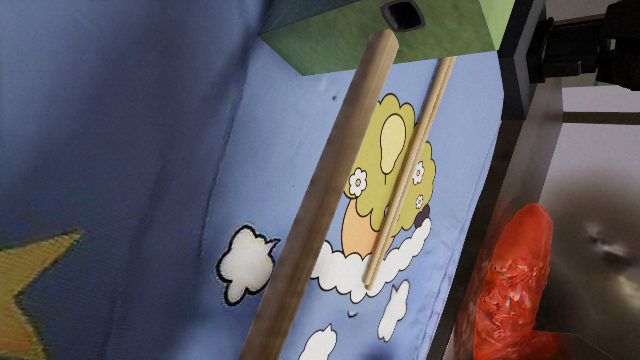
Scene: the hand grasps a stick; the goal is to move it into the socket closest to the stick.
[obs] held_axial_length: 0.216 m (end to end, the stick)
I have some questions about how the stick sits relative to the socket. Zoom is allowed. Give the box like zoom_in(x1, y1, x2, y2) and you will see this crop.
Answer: zoom_in(320, 0, 480, 160)
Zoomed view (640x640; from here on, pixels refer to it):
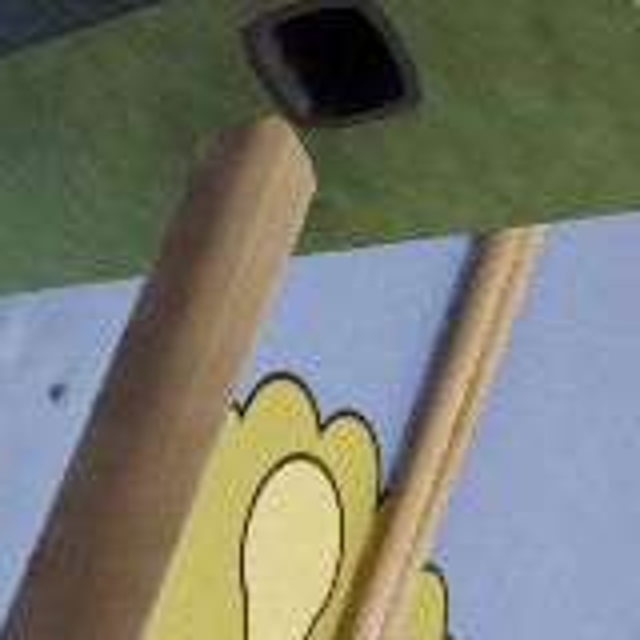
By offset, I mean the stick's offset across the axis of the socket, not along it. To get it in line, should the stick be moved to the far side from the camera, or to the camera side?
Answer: To the far side from the camera, 3.2 mm.
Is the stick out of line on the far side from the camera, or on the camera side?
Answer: On the camera side, 3.2 mm.
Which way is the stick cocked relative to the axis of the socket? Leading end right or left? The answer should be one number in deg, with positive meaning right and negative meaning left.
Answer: 0
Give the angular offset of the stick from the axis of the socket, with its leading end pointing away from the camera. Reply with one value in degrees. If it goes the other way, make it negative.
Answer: 6
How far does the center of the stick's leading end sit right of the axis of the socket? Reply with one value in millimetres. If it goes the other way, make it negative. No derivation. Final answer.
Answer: -2.0
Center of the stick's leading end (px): [263, 151]
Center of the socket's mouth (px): [330, 66]
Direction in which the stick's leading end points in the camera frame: [0.36, -0.90, 0.25]
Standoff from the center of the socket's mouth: 9.9 mm
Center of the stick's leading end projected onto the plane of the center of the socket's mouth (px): [315, 21]
